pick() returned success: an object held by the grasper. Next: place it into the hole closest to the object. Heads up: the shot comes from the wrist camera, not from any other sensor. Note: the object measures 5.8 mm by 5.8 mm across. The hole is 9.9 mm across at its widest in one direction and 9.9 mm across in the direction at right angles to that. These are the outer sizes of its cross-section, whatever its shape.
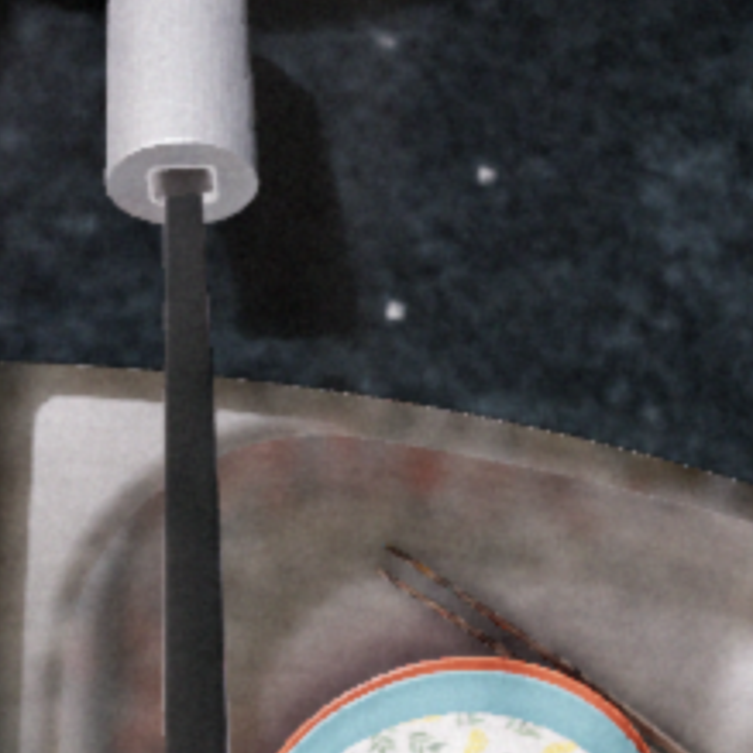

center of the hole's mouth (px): [182, 185]
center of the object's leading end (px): [184, 208]
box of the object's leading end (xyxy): [163, 191, 204, 225]
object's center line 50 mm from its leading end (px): [188, 360]
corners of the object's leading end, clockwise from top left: [163, 194], [201, 191], [204, 222], [167, 225]
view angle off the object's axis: 23°
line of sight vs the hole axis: 52°
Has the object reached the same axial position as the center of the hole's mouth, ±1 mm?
no
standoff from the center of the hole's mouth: 12.4 mm
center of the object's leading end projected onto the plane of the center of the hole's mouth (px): [182, 152]
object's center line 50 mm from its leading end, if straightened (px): [190, 480]
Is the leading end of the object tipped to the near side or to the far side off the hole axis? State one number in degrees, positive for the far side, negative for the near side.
30
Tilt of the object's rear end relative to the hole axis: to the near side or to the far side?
near side
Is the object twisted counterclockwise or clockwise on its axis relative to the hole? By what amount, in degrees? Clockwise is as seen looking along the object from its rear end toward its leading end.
Unclear from this view: probably between 20° clockwise and 22° counterclockwise. A closer look or another angle would help.
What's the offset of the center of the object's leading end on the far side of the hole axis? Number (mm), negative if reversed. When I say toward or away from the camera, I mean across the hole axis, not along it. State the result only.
-9.5
